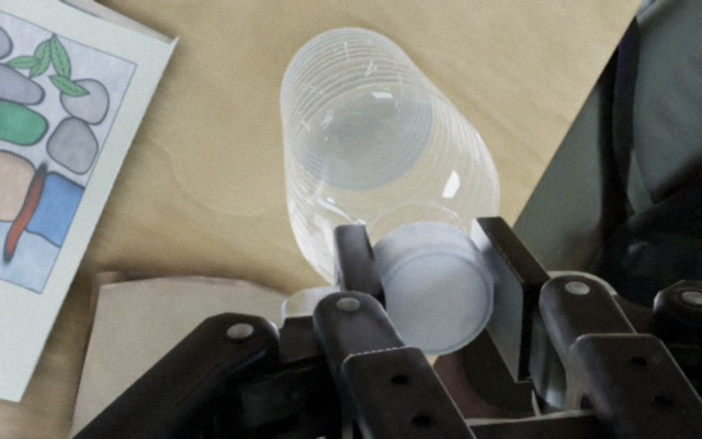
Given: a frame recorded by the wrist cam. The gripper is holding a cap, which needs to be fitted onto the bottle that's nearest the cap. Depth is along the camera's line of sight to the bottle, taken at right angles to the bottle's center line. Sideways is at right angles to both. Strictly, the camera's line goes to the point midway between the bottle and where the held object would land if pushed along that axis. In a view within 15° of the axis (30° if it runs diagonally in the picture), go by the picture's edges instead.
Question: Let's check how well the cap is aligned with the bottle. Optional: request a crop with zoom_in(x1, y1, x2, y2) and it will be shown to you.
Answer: zoom_in(290, 150, 510, 370)
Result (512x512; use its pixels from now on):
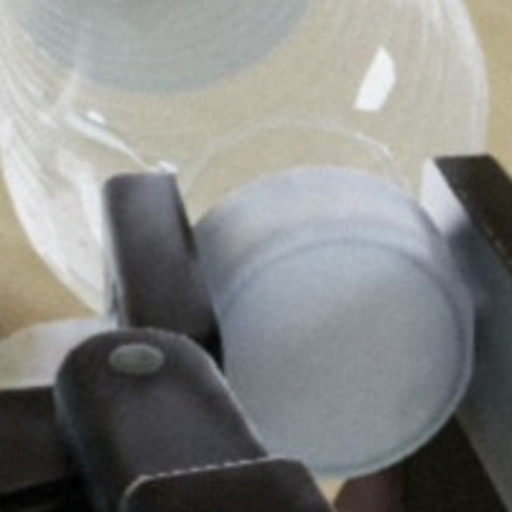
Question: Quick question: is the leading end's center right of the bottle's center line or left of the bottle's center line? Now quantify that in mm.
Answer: Left, 0.8 mm
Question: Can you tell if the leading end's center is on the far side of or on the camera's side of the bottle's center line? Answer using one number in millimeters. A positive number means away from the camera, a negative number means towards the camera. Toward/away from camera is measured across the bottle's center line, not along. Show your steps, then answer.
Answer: Leading end at [309, 300], bottle at [291, 238]
Gap along the axis ≈ 17.9 mm
Pushed straight on, it lands at [277, 224]
Its miss has a component of 18.5 px towards the camera
Scale that way ≈ 8.45 px/mm
Offset = 18.5 / 8.45 = 2.2 mm
Answer: -2.2
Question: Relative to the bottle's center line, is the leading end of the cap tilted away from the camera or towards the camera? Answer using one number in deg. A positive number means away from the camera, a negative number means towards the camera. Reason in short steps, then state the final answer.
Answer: If it were straight, the cap would be seen about 29° from end-on
It's seen about 29° from end-on
Its tail end leans 29 - 29 = 0°
Answer: 0
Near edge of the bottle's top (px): [244, 127]
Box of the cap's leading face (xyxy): [165, 163, 452, 427]
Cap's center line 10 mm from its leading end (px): [329, 348]
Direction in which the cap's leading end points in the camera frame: [-0.10, -0.37, 0.92]
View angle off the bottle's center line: 27°
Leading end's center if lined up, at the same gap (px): [324, 315]
